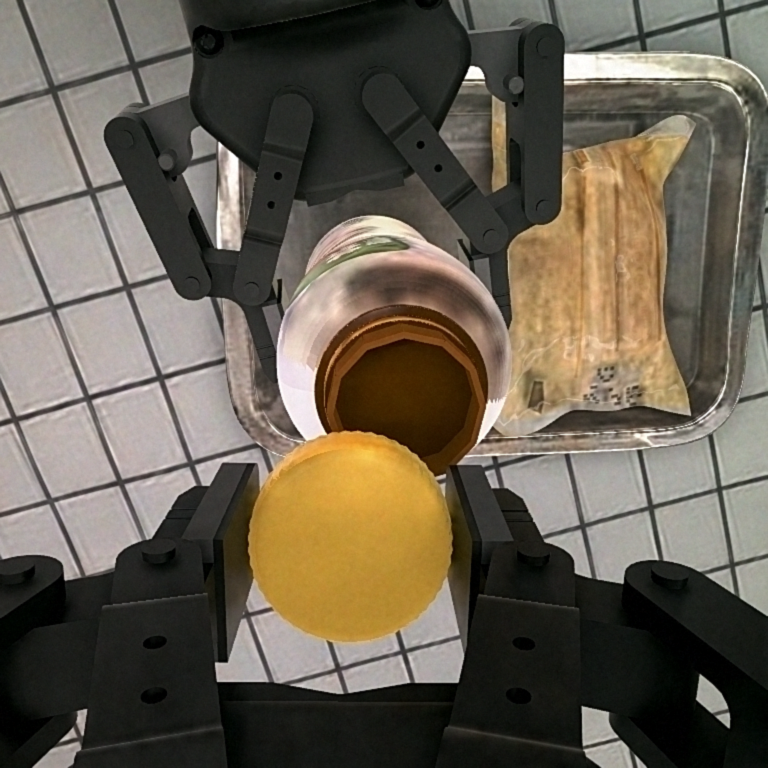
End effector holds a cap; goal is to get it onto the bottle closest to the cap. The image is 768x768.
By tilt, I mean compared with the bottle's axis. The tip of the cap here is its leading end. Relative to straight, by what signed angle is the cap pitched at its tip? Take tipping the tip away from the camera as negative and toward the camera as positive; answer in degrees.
-9.2°
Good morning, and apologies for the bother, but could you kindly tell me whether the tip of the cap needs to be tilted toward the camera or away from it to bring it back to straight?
Toward
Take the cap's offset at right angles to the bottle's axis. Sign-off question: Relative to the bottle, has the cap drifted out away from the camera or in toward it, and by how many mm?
Out away from the camera, 19.2 mm
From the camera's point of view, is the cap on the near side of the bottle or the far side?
The far side.
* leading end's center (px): x=351, y=526
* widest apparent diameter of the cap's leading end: 195 px
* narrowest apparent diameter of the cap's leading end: 189 px
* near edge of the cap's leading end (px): x=339, y=430
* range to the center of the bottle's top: 16.3 cm
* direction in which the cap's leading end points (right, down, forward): [-0.03, -0.10, 0.99]
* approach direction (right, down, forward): [-0.05, -0.25, 0.97]
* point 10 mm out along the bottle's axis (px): x=410, y=424
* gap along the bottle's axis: 12.4 mm
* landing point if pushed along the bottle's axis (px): x=351, y=501
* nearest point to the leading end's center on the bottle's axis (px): x=411, y=428
